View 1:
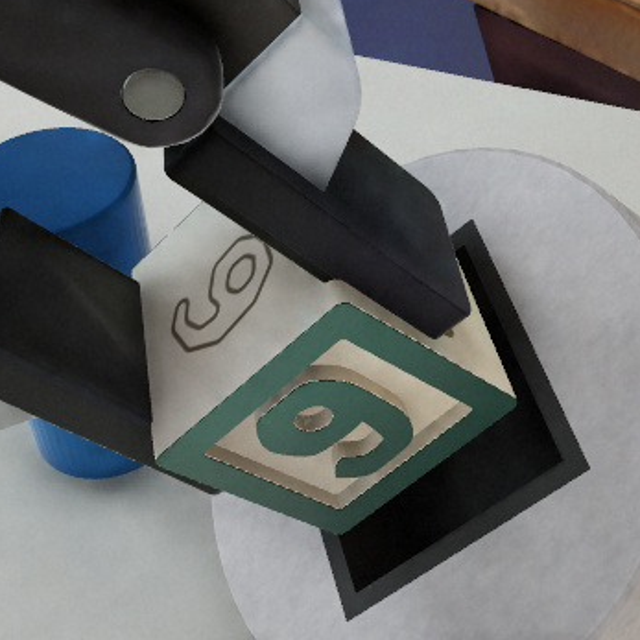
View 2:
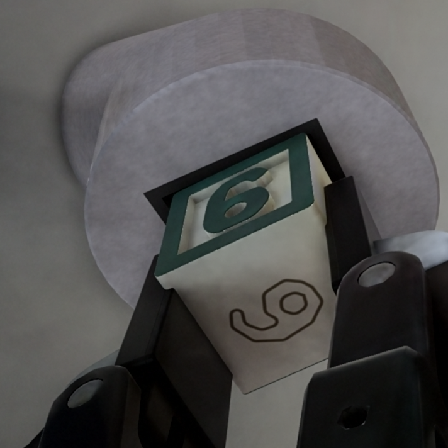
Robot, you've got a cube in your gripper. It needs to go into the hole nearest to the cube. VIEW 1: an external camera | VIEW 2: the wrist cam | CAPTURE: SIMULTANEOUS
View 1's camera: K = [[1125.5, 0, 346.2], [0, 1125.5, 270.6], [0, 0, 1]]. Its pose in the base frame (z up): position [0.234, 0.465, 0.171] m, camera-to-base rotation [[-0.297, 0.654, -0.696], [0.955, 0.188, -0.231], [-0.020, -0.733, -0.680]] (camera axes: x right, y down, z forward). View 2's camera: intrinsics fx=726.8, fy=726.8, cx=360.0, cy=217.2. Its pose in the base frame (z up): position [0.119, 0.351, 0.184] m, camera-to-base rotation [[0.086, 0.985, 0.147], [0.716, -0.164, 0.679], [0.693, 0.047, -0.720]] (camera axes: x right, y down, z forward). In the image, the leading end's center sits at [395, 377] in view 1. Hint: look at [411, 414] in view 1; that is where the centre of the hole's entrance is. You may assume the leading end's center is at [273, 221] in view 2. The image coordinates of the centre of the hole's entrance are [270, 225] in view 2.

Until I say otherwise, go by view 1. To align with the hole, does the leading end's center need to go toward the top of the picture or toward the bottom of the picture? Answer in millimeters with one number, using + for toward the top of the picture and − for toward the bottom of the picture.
-4
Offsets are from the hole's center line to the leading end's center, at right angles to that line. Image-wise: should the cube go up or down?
Down
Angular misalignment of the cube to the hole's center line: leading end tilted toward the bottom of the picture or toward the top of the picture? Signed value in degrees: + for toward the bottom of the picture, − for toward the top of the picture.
5
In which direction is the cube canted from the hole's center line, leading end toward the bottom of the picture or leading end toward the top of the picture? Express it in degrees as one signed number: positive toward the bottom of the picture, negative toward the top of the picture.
5
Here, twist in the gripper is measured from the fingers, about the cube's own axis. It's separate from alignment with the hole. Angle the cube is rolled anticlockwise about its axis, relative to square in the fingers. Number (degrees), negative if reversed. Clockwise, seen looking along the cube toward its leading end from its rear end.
2
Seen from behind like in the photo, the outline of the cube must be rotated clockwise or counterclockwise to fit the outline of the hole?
clockwise
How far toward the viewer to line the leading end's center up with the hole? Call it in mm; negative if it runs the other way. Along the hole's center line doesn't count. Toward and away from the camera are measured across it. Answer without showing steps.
1
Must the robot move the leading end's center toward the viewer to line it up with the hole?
yes
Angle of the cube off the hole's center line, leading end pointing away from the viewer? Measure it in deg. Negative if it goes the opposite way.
-6
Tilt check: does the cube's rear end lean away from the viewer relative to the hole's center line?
yes
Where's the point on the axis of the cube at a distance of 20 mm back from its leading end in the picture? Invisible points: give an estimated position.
[285, 318]
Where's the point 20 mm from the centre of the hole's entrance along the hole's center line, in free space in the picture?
[309, 376]
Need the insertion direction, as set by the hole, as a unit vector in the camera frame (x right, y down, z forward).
[0.64, 0.31, 0.70]
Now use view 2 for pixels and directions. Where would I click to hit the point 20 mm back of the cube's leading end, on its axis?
[275, 274]
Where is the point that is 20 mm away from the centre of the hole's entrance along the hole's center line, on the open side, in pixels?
[278, 286]
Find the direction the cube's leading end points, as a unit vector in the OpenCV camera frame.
[-0.12, -0.49, 0.86]
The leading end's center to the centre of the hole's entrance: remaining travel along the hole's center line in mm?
4 mm
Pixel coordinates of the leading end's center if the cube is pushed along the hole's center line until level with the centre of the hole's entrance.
[271, 210]
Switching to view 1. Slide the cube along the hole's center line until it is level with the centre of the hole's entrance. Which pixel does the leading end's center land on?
[414, 385]
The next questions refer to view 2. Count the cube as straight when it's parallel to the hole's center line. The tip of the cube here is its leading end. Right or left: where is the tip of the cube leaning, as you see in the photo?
right
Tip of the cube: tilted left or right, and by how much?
Right by 3°
